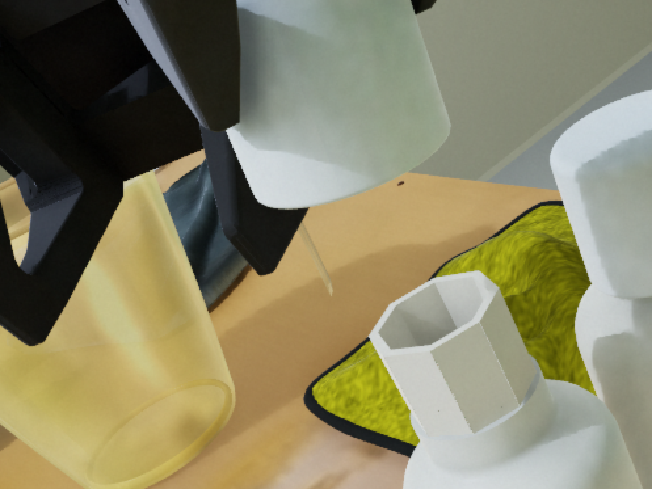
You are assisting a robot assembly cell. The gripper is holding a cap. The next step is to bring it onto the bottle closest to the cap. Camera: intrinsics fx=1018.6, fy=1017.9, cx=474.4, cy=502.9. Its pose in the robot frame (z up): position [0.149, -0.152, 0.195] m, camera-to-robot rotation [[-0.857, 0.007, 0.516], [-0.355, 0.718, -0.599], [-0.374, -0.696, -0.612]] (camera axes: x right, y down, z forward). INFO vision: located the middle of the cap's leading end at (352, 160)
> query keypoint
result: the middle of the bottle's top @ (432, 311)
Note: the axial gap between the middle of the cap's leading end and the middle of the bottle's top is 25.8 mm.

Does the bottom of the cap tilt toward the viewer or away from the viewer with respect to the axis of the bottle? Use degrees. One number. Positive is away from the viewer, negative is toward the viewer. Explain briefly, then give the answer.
Bottom at (352, 160)
10 mm back along its center line: (321, 77)
If it were straight, that would be at (313, 81)
The difference has a component of 0.4 px away from the viewer
At about 2.3 px/mm, that's 0.4 / 2.3 = 0.2 mm
Its back end leans asin(0.2 / 10) = 1° that way, so its bottom points toward the viewer
Answer: -1

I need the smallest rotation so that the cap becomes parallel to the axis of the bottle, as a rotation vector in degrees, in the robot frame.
[-4, 4, 0]

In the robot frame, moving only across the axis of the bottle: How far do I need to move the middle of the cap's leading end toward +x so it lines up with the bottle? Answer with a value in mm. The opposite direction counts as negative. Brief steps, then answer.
Move to the right ≈ 0.6 mm, along [-0.79, -0.61, 0.00]
Move away from the viewer ≈ 5.9 mm, along [0.61, -0.79, 0.00]
x: 0.6 × -0.79 + 5.9 × 0.61 = 3.1 mm
Answer: 3.1

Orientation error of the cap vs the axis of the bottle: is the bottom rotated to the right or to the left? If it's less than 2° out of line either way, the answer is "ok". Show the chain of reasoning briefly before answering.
Bottom at (352, 160)
10 mm back along its center line: (321, 77)
If it were straight, that would be at (313, 81)
The difference has a component of 8.6 px to the right
At about 8.71 px/mm, that's 8.6 / 8.71 = 1.0 mm
Its back end leans asin(1.0 / 10) = 6° that way, so its bottom points to the left
Answer: Left

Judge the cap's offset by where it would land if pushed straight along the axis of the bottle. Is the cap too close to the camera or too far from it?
Too close

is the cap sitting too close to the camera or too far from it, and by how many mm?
too close to the camera, 5.9 mm

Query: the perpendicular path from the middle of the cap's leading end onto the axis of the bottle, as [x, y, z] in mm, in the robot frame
[3.1, -5.0, 0.0]

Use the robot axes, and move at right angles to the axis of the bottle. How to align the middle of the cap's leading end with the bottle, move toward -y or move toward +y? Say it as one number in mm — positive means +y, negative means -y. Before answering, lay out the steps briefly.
Move to the right ≈ 0.6 mm, along [-0.79, -0.61, 0.00]
Move away from the viewer ≈ 5.9 mm, along [0.61, -0.79, 0.00]
y: 0.6 × -0.61 + 5.9 × -0.79 = -5.0 mm
Answer: -5.0
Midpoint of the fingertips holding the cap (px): (298, 34)
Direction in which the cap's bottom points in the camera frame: [0.29, 0.75, 0.60]
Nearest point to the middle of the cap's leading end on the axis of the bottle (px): (350, 143)
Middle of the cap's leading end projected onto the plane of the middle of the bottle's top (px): (437, 331)
